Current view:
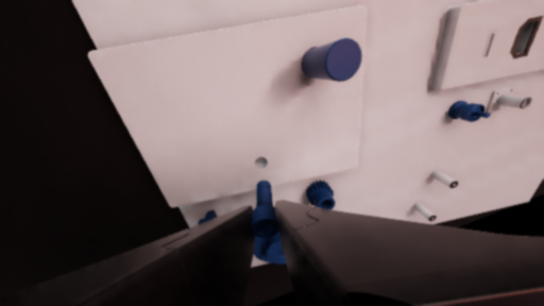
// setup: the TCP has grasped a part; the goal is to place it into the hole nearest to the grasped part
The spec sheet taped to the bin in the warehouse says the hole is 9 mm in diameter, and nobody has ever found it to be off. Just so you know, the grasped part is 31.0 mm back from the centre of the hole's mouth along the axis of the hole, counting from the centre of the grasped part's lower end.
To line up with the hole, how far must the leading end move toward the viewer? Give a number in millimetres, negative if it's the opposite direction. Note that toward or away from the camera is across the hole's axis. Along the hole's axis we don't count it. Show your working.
Leading end at (263, 185), hole at (261, 162)
Gap along the axis ≈ 31.0 mm
Pushed straight in, it lands at (260, 160)
Its miss has a component of 2.3 px toward the viewer
Scale that way ≈ 1.22 px/mm
Offset = 2.3 / 1.22 = 1.9 mm
Answer: -1.9

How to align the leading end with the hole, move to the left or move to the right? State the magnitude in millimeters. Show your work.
Leading end at (263, 185), hole at (261, 162)
Gap along the axis ≈ 31.0 mm
Pushed straight in, it lands at (260, 160)
Its miss has a component of 0.8 px to the left
Scale that way ≈ 1.38 px/mm
Offset = 0.8 / 1.38 = 0.6 mm
Answer: 0.6 mm right

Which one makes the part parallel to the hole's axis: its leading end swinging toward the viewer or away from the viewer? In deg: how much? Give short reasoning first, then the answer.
If it were straight, the part would be seen about 36° from end-on
It's seen about 40° from end-on
Its tail end leans 40 - 36 = 4° away from the viewer, so its leading end points toward the viewer
Answer: 4° away
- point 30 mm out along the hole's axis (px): (265, 187)
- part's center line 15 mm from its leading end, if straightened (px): (266, 203)
